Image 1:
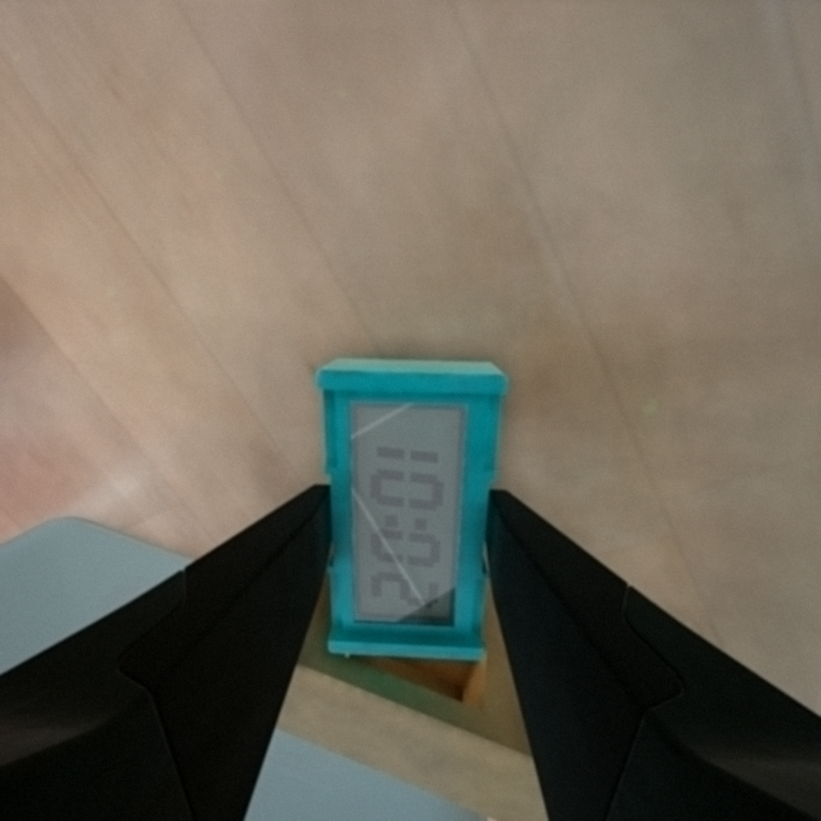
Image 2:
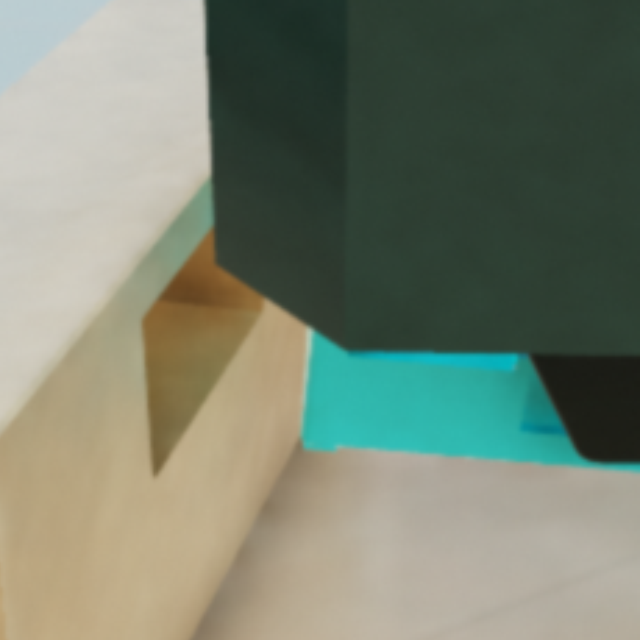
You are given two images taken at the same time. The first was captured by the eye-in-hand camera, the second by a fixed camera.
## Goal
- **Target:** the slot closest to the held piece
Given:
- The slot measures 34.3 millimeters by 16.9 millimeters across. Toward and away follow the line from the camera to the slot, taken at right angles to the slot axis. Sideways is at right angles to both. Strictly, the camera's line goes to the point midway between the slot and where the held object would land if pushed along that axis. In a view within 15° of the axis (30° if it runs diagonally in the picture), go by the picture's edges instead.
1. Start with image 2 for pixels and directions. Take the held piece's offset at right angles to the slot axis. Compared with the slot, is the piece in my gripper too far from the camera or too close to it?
It's too far from the camera.

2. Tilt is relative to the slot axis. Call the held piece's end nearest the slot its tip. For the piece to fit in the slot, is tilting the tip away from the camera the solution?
Yes

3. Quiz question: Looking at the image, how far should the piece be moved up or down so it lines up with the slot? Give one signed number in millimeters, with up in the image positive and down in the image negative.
-4.8 mm

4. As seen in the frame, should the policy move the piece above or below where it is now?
Below
